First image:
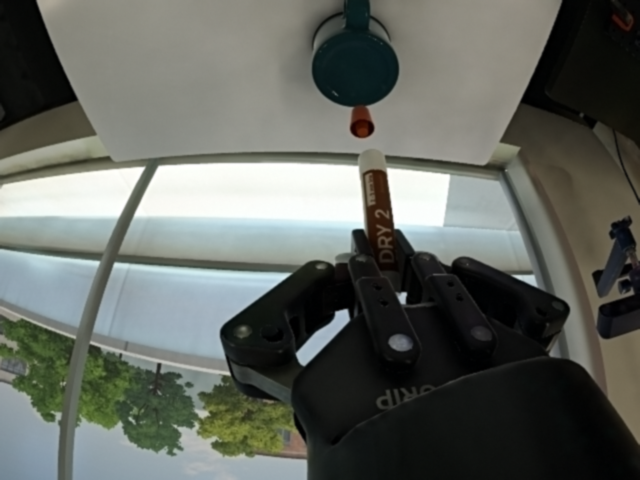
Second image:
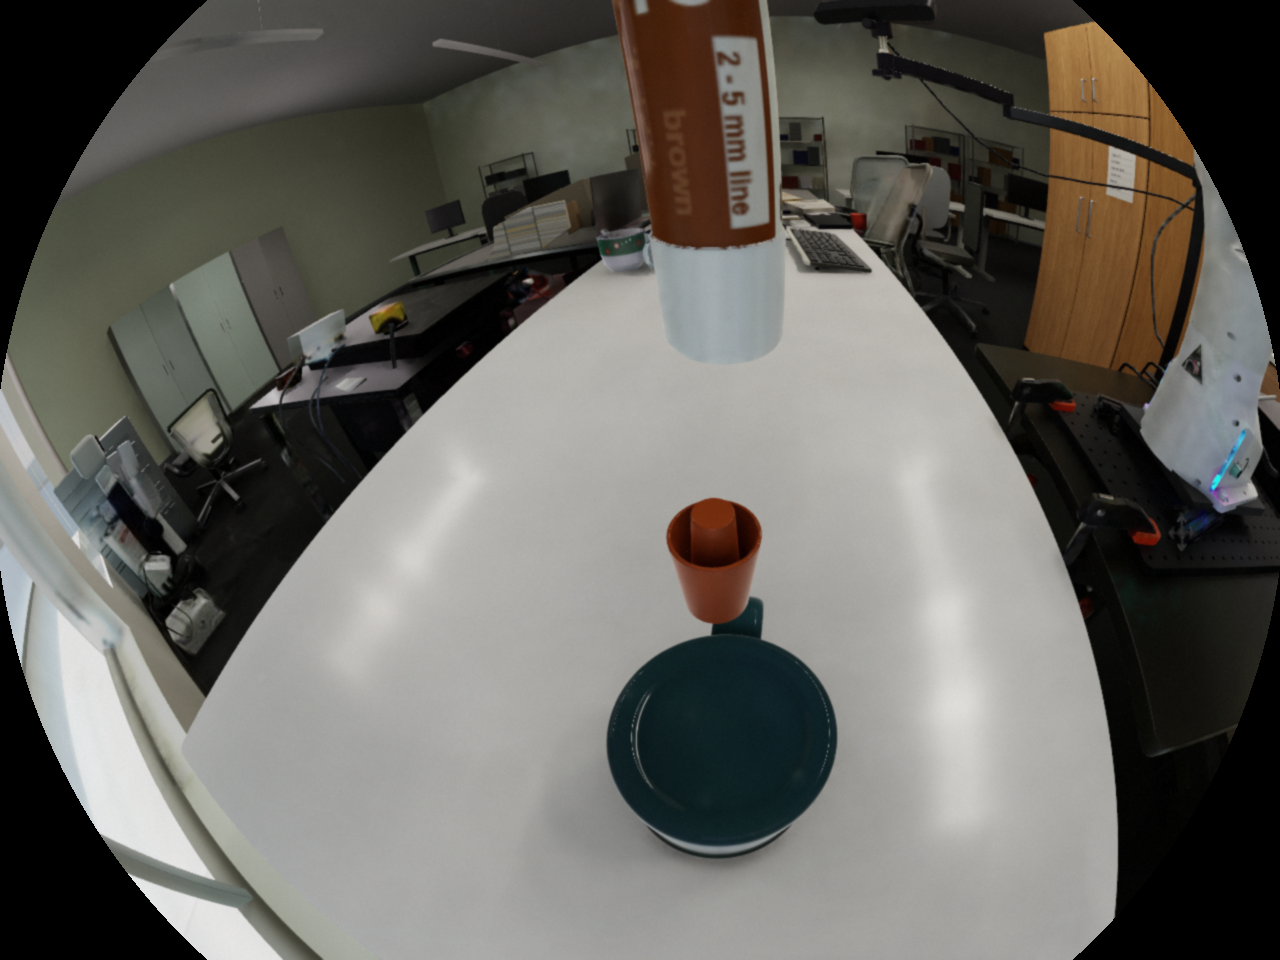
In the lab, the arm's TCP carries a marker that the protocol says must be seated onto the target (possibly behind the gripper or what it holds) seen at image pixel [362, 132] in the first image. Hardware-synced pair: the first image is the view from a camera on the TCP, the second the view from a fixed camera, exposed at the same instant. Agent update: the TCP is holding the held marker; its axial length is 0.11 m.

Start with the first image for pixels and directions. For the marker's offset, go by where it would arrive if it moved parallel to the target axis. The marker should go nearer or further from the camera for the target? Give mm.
Further, 4 mm.
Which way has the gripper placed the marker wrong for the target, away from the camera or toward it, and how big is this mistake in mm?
Toward the camera, 4 mm.
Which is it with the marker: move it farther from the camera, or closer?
Move it farther from the camera, 4 mm.
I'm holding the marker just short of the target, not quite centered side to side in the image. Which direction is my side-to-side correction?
Leftward.
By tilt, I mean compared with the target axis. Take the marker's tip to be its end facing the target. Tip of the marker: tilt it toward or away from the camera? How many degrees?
Away, 7.9°
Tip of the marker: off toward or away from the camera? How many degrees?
Toward, 7.9°
